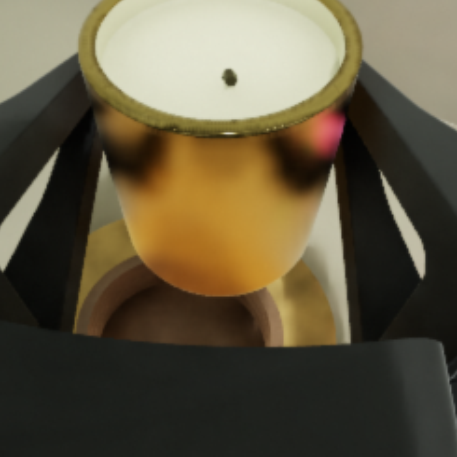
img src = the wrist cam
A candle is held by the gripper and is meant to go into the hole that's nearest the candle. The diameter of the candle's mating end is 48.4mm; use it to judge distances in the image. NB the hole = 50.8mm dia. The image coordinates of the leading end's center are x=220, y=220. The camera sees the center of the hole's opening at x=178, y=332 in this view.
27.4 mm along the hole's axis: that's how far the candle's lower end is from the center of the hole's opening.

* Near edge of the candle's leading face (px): x=226, y=299
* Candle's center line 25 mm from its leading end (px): x=220, y=161
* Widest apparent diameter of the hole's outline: 183 px
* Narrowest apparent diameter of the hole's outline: 159 px
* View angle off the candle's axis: 33.4°
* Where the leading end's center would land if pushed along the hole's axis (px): x=219, y=267
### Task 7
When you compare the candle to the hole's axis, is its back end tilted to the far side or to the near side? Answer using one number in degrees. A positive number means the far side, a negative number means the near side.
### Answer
1.1
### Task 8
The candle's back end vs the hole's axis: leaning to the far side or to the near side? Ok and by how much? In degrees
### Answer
1.1° to the far side
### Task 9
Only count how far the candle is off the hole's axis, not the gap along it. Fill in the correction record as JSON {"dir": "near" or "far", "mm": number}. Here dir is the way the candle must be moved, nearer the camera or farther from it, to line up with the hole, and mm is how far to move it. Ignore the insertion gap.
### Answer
{"dir": "near", "mm": 21.0}
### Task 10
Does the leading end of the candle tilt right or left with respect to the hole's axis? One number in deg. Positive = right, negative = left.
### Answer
0.7
